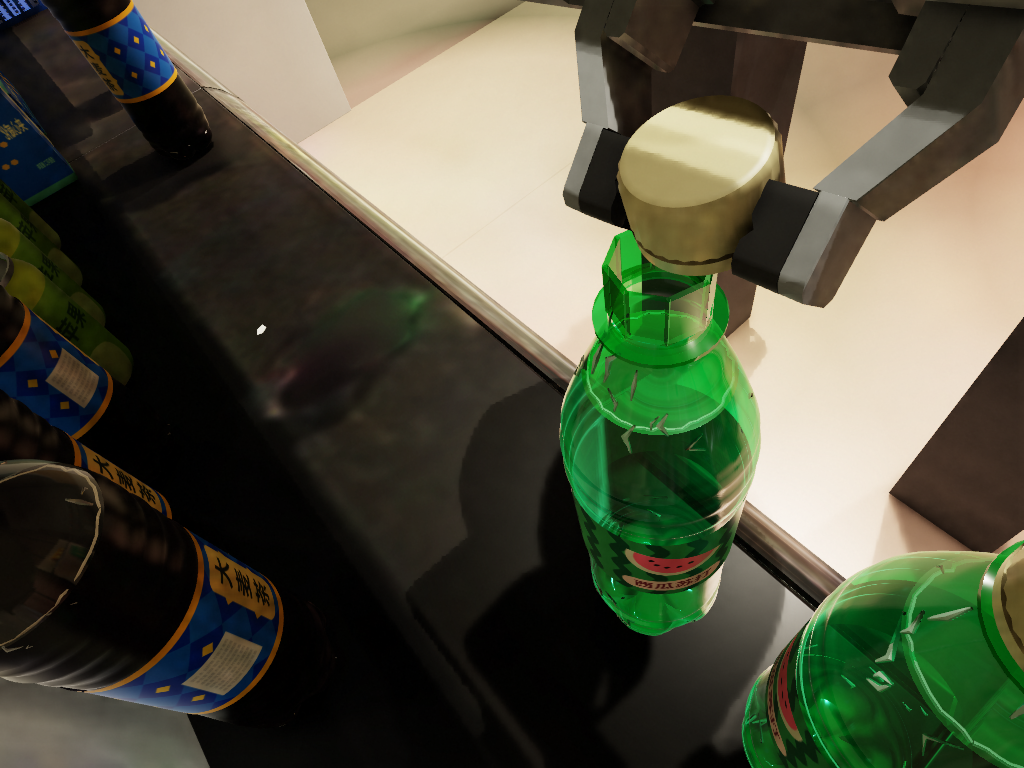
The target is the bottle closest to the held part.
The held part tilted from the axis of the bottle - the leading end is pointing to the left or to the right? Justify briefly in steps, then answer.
Leading end at (707, 216)
10 mm back along its center line: (700, 182)
If it were straight, that would be at (710, 177)
The difference has a component of 10.4 px to the left
At about 5.31 px/mm, that's 10.4 / 5.31 = 2.0 mm
Its tail end leans asin(2.0 / 10) = 12° that way, so its leading end points to the right
So: Right

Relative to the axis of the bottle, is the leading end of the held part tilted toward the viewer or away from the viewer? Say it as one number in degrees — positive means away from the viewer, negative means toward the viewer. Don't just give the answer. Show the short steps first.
If it were straight, the held part would be seen about 48° from end-on
It's seen about 43° from end-on
Its tail end leans 48 - 43 = 5° toward the viewer, so its leading end points away from the viewer
So: +5

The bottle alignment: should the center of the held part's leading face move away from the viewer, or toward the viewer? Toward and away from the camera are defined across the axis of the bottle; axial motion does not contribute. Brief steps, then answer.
Leading end at (707, 216), bottle at (660, 258)
Gap along the axis ≈ 7.4 mm
Pushed straight on, it lands at (704, 242)
Its miss has a component of 16.1 px away from the viewer
Scale that way ≈ 3.3 px/mm
Offset = 16.1 / 3.3 = 4.9 mm
So: Toward

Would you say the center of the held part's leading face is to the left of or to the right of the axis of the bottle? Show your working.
Leading end at (707, 216), bottle at (660, 258)
Gap along the axis ≈ 7.4 mm
Pushed straight on, it lands at (704, 242)
Its miss has a component of 42.7 px to the right
Scale that way ≈ 4.72 px/mm
Offset = 42.7 / 4.72 = 9.0 mm
So: Right
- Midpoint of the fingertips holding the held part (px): (679, 257)
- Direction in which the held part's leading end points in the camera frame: [0.38, 0.46, 0.80]
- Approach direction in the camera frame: [0.18, 0.55, 0.82]
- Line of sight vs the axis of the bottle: 44°
